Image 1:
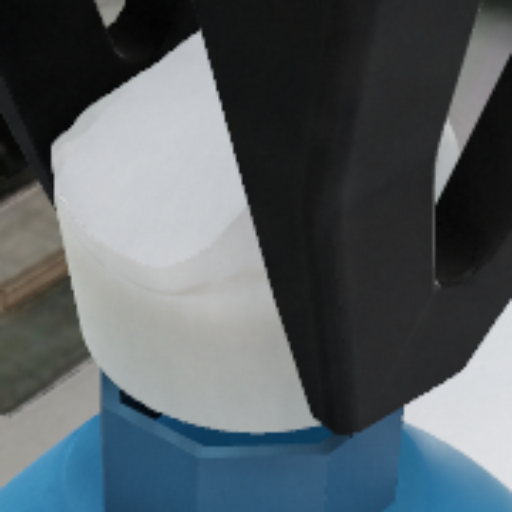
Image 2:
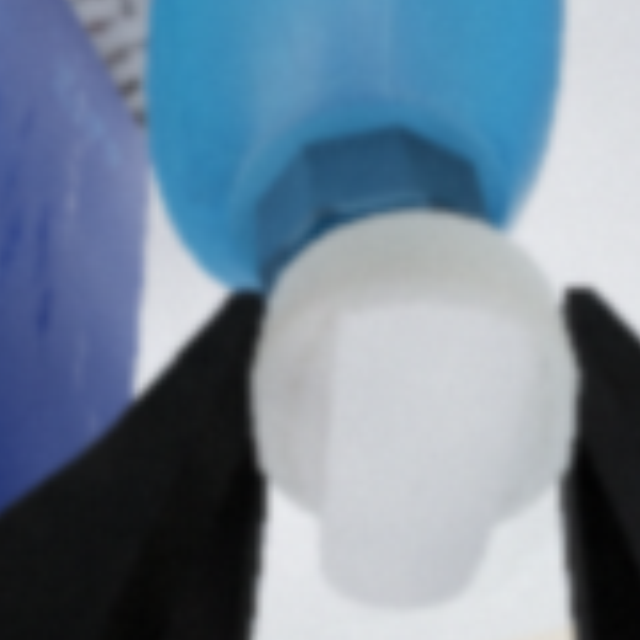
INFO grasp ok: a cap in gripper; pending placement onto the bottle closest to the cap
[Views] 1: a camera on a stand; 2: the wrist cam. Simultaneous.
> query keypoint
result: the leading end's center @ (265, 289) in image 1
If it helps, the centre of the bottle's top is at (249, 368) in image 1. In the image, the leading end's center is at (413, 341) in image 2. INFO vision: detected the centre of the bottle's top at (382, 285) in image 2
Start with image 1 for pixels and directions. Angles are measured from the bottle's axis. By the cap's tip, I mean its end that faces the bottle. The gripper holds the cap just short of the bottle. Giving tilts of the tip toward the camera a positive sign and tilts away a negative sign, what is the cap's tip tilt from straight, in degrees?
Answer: -15°
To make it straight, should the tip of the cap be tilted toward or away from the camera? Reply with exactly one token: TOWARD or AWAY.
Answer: TOWARD
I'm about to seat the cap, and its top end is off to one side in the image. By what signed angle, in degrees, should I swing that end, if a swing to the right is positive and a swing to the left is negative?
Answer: 5°
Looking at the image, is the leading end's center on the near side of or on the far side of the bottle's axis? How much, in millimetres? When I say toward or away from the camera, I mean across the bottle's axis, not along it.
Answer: far side, 5 mm
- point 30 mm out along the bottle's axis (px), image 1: (262, 35)
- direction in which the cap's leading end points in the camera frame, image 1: [0.06, 0.66, 0.75]
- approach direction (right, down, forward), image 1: [-0.04, 0.83, 0.55]
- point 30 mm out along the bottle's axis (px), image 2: (424, 525)
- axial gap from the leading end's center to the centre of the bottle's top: 5 mm
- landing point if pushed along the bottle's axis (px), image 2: (406, 308)
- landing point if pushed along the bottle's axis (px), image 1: (263, 339)
